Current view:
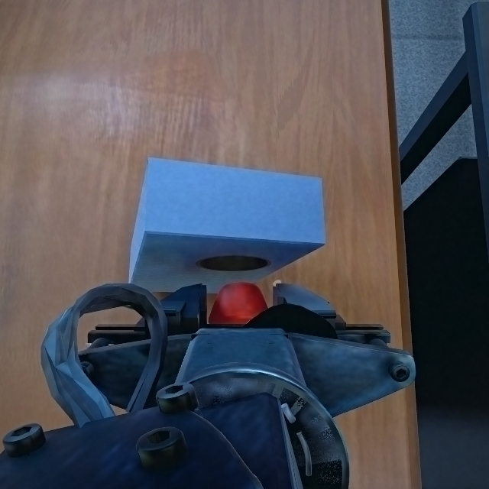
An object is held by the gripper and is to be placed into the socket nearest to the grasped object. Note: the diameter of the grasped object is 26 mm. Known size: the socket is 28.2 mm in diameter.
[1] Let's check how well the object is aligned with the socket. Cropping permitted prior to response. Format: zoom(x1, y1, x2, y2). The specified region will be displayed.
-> zoom(160, 220, 300, 360)
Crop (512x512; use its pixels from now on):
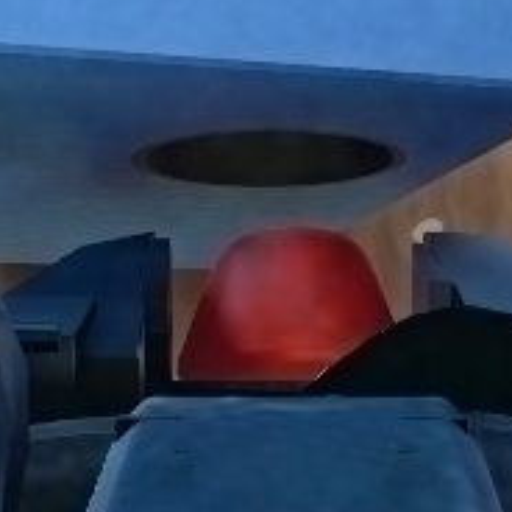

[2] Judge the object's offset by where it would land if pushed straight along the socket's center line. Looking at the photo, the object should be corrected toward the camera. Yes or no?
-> Yes

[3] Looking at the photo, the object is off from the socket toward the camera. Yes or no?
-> No

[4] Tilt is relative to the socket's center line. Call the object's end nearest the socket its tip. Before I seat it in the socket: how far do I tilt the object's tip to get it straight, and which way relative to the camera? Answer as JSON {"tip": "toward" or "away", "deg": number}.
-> {"tip": "toward", "deg": 5}

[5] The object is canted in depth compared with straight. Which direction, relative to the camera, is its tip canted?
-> Away from the camera
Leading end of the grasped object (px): (292, 234)
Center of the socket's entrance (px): (268, 161)
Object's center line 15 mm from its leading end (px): (293, 365)
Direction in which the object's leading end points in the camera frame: [-0.01, -0.94, 0.34]
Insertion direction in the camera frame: [-0.01, -0.97, 0.26]

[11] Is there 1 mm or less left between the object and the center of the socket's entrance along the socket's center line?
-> No
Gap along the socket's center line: 7 mm
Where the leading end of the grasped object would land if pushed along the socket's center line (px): (291, 175)
